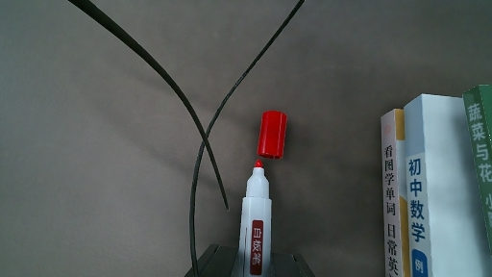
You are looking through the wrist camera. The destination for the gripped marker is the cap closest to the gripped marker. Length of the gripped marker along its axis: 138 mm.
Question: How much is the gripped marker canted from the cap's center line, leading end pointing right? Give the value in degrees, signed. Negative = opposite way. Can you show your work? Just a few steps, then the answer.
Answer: Leading end at (259, 159)
50 mm back along its center line: (254, 249)
If it were straight, that would be at (247, 245)
The difference has a component of 8.2 px right
At about 1.82 px/mm, that's 8.2 / 1.82 = 4.5 mm
Its back end leans asin(4.5 / 50) = 5° that way, so its leading end points left
Answer: -5

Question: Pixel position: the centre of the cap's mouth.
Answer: (269, 156)

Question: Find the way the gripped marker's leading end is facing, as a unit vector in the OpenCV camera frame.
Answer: [0.07, -0.91, 0.42]

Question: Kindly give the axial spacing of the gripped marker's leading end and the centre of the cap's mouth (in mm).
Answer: 3.6

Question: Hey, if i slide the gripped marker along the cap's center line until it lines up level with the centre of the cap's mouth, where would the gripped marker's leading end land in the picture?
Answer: (259, 154)
